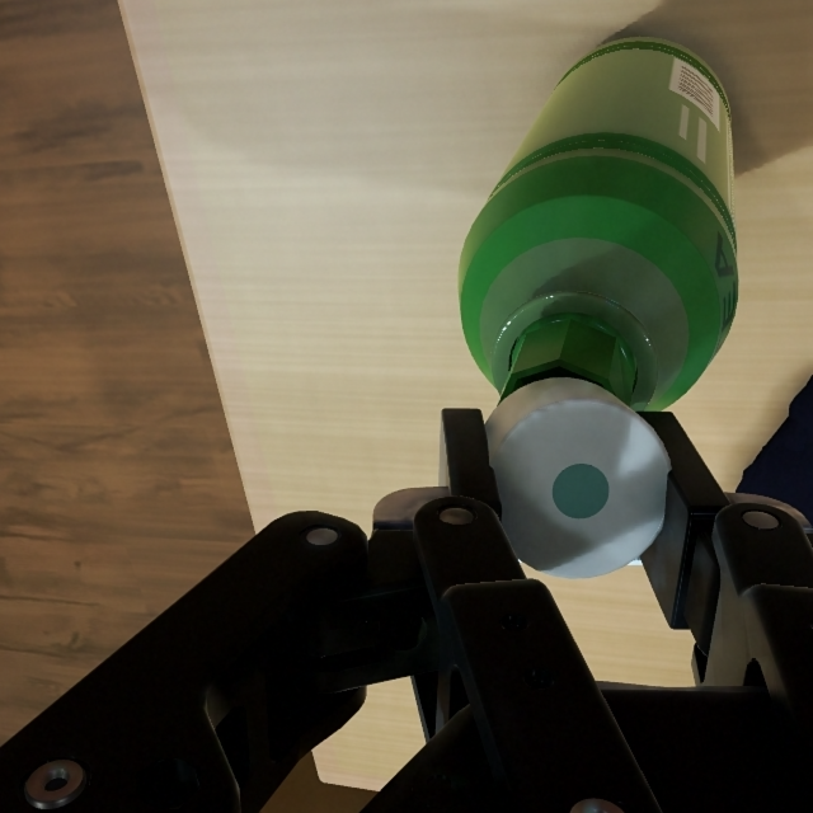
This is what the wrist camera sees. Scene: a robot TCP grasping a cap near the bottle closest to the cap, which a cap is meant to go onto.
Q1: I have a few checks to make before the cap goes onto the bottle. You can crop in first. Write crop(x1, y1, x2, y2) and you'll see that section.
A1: crop(350, 270, 670, 590)
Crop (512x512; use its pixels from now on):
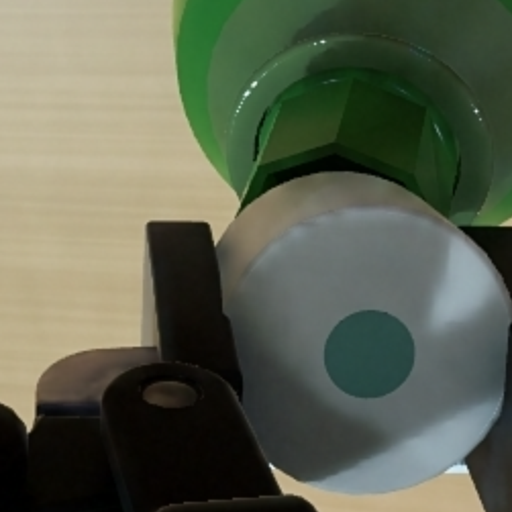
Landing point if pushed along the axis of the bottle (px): (344, 256)
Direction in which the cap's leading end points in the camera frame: [-0.01, -0.19, 0.98]
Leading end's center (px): (333, 302)
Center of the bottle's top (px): (335, 236)
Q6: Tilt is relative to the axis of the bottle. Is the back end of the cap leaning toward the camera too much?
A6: Yes
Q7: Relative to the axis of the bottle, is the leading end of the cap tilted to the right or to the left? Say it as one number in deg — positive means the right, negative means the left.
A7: -13
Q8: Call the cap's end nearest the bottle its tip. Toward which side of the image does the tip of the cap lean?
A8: Left
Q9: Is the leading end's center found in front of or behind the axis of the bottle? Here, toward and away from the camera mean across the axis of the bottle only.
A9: Behind
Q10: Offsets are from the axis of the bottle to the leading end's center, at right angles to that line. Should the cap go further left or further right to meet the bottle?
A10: left
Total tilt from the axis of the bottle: 26 degrees
